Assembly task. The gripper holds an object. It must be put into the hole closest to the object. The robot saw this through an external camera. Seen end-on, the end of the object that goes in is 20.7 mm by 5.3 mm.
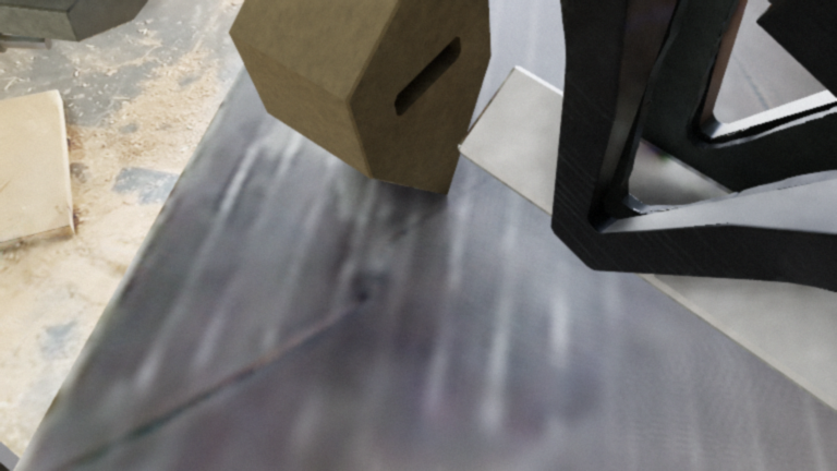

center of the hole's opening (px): (428, 76)
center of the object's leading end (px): (485, 107)
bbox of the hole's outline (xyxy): [395, 37, 460, 115]
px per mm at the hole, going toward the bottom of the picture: 4.9
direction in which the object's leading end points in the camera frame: [-0.72, -0.58, 0.38]
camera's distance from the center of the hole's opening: 14.5 cm
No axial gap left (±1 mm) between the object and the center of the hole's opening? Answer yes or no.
no
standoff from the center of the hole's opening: 15 mm
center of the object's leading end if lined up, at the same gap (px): (487, 107)
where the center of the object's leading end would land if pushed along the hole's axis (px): (427, 76)
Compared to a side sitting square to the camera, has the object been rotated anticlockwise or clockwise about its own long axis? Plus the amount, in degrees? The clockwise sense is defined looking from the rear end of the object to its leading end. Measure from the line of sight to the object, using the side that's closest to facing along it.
12° clockwise
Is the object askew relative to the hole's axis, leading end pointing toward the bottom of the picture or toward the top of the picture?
up
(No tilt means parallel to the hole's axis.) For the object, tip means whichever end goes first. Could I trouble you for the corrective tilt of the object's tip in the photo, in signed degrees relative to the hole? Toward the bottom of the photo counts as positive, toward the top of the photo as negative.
+5°
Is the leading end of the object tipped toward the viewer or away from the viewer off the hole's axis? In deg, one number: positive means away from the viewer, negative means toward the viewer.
0
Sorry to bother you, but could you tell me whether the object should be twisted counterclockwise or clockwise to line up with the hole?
Clockwise
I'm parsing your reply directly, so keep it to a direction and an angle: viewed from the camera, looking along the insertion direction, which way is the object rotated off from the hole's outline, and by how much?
counterclockwise 19°
